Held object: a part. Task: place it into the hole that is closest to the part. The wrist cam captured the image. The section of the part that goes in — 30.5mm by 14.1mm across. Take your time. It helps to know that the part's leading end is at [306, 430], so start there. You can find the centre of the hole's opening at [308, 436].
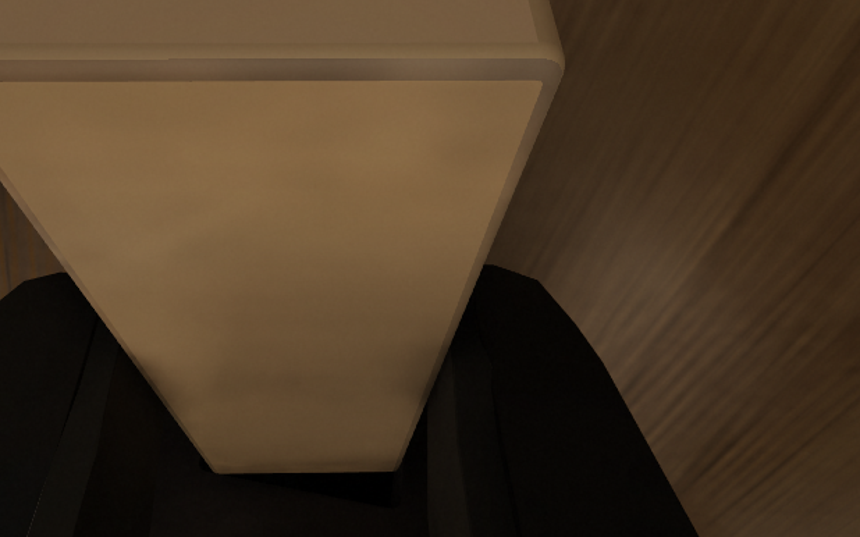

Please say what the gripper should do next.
Twist the part 11.2° clockwise, as seen from its rear end. Then guide it straight in.

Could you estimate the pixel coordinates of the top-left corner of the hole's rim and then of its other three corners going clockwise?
[225, 369], [411, 405], [398, 509], [197, 469]

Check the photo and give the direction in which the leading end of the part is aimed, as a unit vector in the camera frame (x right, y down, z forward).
[-0.02, 0.52, 0.85]

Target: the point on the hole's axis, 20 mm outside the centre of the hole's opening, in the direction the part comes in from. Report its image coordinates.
[308, 403]

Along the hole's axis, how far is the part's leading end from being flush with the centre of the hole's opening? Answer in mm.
Can't tell exactly from nearly end-on: about 0 to 11 mm. A side view would help.

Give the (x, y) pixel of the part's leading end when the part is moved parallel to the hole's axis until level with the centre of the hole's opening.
[306, 433]

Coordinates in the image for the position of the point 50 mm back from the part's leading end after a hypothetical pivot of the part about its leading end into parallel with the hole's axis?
[307, 313]
